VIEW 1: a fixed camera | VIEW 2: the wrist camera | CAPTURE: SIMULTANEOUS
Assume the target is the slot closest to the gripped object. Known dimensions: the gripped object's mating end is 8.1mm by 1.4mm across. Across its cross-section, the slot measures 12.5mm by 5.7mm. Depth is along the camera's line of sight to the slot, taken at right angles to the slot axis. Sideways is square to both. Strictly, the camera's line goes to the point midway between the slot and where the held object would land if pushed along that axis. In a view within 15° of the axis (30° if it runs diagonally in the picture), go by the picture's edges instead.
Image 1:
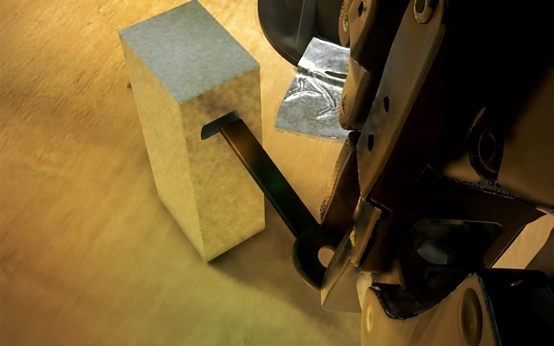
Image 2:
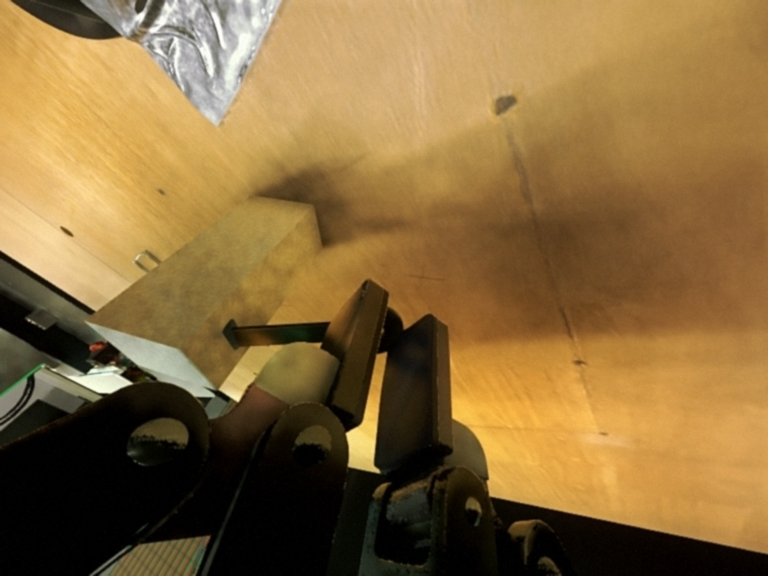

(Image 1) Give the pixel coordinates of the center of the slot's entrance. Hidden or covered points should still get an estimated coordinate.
x=220, y=124
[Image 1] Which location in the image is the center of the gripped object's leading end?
x=229, y=122
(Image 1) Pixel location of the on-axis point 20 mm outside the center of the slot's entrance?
x=261, y=172
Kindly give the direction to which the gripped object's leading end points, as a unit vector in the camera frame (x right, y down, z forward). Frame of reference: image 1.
[-0.58, -0.78, 0.22]
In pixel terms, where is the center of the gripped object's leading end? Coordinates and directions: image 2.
x=234, y=337
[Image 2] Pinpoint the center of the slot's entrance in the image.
x=234, y=335
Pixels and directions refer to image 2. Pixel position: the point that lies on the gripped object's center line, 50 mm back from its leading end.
x=388, y=329
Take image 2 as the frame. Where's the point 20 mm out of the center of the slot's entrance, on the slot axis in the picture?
x=287, y=349
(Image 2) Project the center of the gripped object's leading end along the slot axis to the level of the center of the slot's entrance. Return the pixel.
x=228, y=336
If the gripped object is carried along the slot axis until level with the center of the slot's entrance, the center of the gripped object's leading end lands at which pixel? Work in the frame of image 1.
x=225, y=117
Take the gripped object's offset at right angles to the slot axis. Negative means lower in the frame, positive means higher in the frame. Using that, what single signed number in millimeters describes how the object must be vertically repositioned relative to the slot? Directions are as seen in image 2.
+1 mm
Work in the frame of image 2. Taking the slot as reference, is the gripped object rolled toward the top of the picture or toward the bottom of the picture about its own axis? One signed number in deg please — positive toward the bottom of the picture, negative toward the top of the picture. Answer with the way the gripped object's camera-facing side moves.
-13
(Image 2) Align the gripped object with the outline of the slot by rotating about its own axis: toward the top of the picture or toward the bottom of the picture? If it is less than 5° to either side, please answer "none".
down
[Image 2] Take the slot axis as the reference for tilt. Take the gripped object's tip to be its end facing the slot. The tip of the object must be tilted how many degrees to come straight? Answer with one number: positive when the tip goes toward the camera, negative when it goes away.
-6°
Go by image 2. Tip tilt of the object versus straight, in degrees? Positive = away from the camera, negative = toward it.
-6°
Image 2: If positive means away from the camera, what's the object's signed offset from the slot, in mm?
-2 mm
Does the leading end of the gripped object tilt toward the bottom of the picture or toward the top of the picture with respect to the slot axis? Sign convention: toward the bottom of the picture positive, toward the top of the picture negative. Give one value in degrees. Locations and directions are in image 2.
+17
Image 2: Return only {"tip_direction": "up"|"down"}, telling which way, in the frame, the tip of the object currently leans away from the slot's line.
{"tip_direction": "down"}
